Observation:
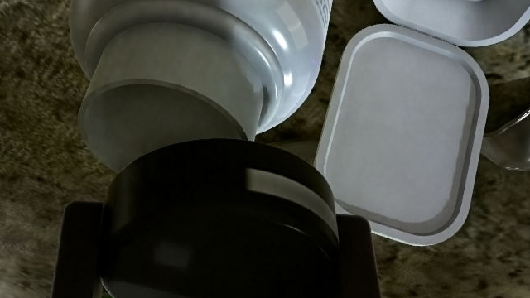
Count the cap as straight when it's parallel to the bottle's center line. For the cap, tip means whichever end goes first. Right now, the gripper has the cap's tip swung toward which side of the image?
Left

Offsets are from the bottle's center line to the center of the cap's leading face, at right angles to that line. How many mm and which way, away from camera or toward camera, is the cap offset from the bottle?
3.1 mm away from the camera.

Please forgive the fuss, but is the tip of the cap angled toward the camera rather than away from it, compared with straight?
No

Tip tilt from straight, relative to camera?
3° away from the camera.

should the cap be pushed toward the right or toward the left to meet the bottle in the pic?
toward the left

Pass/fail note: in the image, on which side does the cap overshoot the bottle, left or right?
Right

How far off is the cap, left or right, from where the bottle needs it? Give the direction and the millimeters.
12.8 mm right
